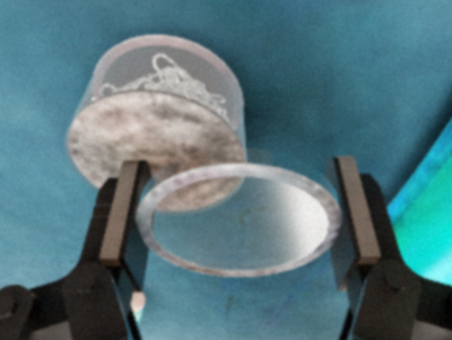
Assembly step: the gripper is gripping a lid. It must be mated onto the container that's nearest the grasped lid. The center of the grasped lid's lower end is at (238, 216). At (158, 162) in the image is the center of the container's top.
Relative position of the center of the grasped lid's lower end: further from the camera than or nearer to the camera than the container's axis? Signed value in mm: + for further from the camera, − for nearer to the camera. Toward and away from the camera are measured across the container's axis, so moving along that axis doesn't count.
1
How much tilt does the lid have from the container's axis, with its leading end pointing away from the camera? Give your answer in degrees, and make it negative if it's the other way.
1
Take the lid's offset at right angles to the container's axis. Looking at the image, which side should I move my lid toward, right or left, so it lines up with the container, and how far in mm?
Left, 27 mm
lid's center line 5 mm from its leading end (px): (238, 230)
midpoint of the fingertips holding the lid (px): (237, 180)
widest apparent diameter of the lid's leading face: 198 px
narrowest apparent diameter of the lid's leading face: 114 px
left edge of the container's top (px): (67, 153)
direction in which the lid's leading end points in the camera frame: [0.02, -0.82, 0.58]
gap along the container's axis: 18 mm
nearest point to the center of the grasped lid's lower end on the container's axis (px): (151, 208)
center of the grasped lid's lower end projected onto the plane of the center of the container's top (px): (238, 171)
